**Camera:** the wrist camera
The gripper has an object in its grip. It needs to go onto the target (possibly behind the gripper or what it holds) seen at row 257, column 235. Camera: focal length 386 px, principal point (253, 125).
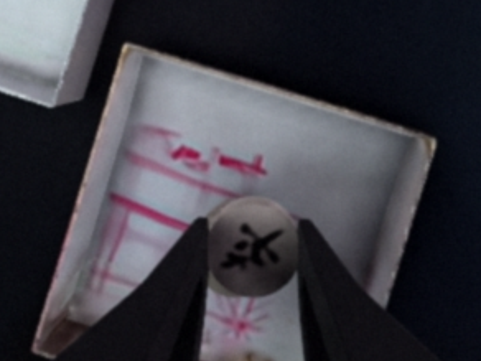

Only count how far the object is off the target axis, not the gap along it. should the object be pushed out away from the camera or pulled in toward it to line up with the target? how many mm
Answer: pushed out away from the camera, 8.2 mm

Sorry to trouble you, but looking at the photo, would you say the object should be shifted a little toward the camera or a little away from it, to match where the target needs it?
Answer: away

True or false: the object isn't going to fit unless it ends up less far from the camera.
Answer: False

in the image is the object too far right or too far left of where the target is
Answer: too far right

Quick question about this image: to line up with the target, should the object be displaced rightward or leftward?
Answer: It should be displaced leftward.

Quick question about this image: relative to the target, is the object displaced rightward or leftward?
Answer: It's displaced rightward.
